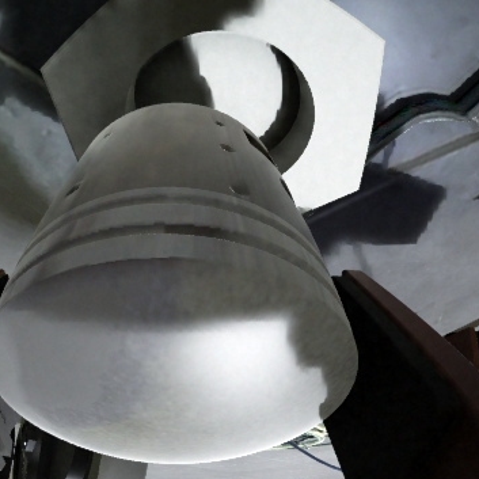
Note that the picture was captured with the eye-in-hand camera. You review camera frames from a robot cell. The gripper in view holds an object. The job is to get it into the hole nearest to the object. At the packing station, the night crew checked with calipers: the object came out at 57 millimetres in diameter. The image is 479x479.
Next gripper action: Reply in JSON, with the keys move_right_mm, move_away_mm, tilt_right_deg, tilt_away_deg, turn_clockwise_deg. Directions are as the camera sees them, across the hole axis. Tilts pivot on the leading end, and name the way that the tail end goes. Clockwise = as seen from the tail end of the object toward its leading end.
{"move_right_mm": 13.0, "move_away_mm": -13.9, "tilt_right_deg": -2, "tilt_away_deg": 9, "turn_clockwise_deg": 0}
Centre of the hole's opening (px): (221, 121)
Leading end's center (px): (176, 203)
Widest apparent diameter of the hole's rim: 190 px
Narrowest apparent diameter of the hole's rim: 163 px
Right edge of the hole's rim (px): (313, 127)
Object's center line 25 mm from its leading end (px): (174, 259)
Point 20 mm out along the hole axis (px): (225, 152)
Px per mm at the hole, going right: 3.3
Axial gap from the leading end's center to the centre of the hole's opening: 24 mm
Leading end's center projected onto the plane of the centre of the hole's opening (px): (180, 158)
